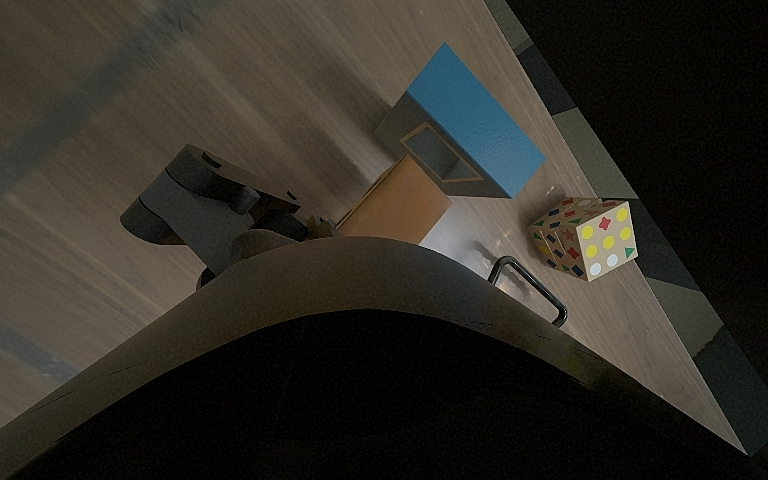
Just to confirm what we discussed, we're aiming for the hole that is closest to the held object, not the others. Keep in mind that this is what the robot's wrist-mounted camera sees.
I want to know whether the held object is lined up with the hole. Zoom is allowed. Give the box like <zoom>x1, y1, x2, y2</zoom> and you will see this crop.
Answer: <zoom>350, 70, 540, 260</zoom>
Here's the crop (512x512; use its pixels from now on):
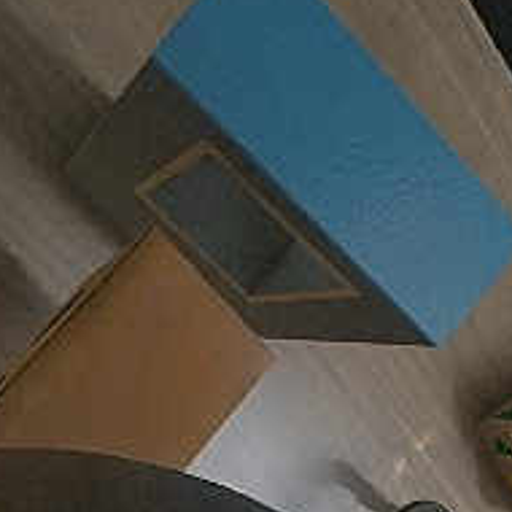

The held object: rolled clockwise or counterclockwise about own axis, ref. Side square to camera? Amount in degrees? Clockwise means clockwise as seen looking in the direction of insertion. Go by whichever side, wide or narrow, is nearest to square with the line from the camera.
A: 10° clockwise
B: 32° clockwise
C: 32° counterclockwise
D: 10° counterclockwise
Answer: A

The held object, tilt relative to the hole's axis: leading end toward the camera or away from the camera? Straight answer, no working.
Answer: Away
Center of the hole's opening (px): (233, 236)
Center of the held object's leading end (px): (172, 313)
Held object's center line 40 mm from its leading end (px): (68, 432)
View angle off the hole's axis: 71°
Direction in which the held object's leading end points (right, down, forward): [0.64, -0.74, 0.20]
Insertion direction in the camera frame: [0.63, -0.78, -0.02]
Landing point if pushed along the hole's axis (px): (234, 236)
